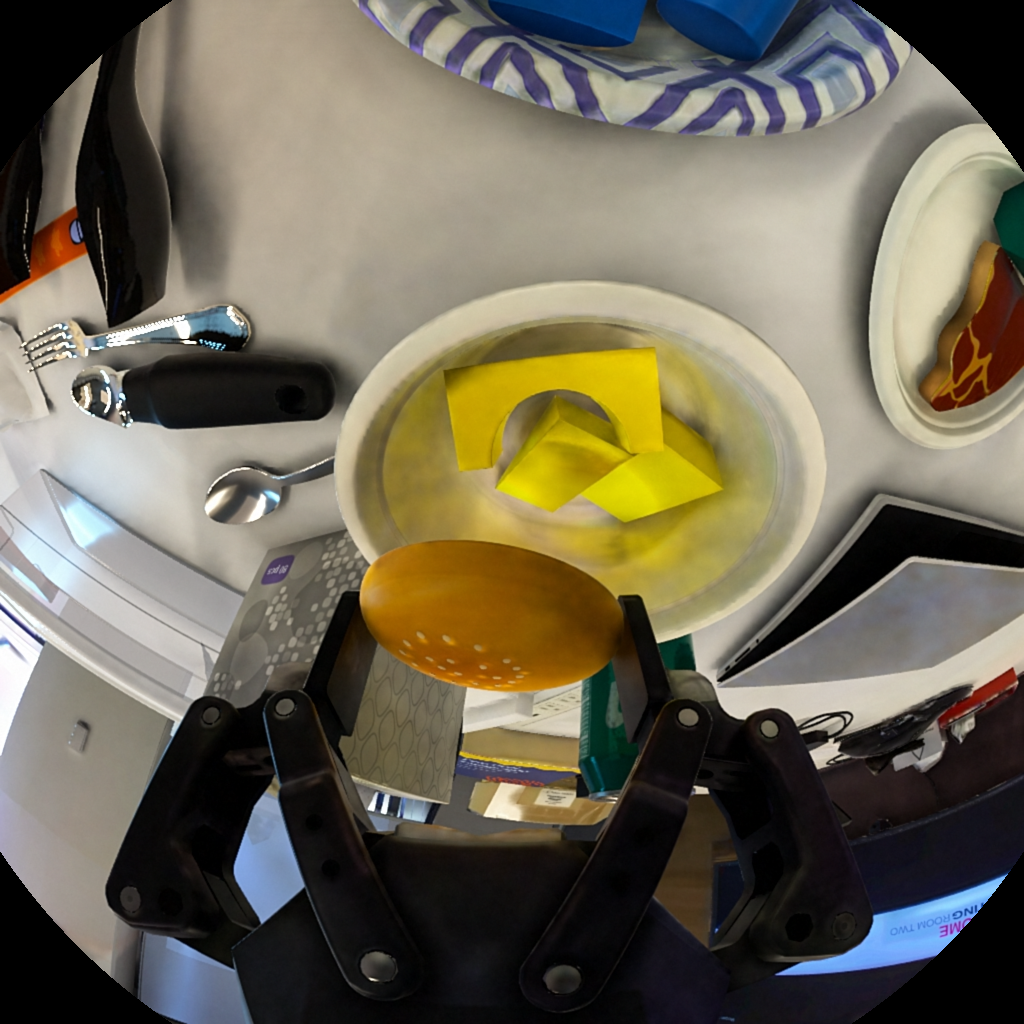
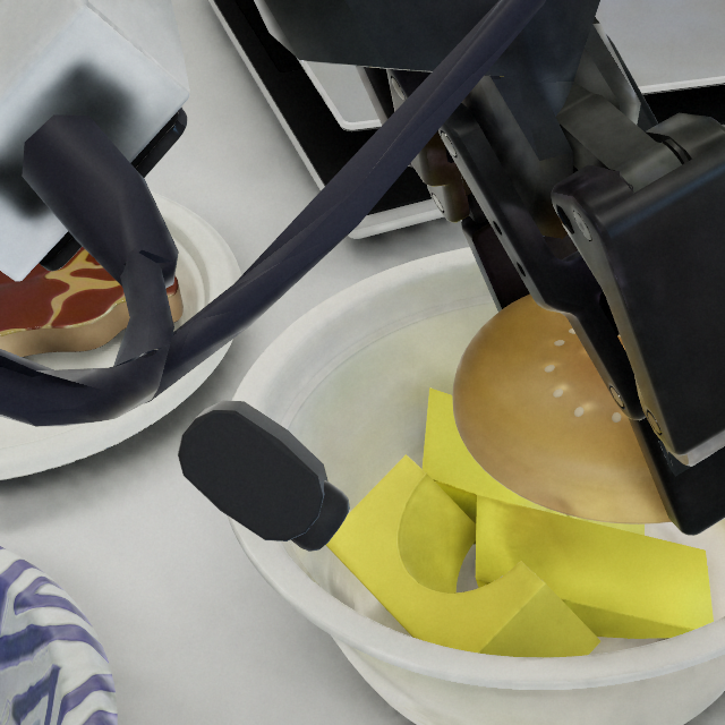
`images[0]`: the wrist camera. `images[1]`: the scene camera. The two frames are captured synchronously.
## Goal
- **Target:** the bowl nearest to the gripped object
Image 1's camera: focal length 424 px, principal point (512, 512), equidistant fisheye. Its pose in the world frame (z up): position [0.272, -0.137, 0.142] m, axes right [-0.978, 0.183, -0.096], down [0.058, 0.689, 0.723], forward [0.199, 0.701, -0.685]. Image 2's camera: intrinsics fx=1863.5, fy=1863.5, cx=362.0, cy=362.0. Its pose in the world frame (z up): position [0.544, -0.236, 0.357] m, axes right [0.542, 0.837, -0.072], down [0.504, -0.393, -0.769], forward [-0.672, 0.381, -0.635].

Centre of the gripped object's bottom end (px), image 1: (491, 612)
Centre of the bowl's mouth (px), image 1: (582, 540)
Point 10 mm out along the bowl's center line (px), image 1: (582, 567)
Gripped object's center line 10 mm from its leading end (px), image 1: (487, 644)
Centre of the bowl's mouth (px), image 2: (540, 432)
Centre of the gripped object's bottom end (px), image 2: (621, 412)
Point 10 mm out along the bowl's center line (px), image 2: (539, 401)
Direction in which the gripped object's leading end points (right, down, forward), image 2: [-0.01, 0.79, 0.62]
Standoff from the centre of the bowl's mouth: 22.9 mm
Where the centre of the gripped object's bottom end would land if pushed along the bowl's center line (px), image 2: (619, 487)
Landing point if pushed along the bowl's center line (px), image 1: (500, 550)

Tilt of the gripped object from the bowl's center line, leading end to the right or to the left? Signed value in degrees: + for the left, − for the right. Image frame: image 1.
0

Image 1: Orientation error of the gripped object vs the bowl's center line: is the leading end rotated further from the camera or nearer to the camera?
Nearer

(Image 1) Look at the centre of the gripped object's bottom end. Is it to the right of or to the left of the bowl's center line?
Left

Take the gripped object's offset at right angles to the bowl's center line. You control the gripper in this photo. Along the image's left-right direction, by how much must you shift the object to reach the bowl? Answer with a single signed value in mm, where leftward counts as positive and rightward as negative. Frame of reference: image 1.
-25.1 mm

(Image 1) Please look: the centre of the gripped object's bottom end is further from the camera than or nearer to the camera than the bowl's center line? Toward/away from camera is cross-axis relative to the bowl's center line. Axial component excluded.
Further

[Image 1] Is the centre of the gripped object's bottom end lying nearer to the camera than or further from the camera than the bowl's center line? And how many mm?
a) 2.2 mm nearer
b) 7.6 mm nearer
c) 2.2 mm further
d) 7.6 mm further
d

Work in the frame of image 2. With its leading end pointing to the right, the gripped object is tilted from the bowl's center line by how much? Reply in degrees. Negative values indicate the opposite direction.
-4

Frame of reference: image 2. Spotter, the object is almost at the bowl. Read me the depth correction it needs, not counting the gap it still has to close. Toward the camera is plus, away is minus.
-18.6 mm

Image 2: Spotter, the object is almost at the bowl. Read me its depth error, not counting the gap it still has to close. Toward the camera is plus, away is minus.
+18.6 mm

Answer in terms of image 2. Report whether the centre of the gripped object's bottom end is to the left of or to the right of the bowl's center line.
Right

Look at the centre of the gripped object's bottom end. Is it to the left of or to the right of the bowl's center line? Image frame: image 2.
Right
